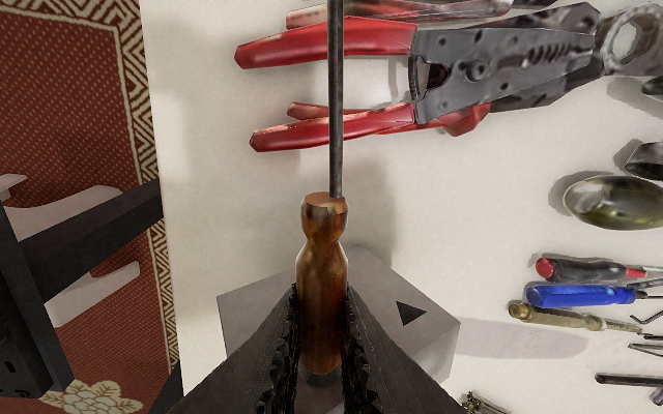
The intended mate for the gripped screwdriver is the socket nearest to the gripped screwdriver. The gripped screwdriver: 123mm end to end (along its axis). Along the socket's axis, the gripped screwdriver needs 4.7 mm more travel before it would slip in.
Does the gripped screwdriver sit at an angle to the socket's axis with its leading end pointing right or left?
Left

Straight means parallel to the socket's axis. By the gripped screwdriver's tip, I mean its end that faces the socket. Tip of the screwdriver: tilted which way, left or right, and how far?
5° to the left

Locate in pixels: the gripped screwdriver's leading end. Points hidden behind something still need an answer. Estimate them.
(320, 356)

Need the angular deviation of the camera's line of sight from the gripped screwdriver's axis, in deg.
35

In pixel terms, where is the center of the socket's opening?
(320, 363)

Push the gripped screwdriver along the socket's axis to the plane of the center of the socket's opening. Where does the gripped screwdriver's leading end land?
(321, 363)

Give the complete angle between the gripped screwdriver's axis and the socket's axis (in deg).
5
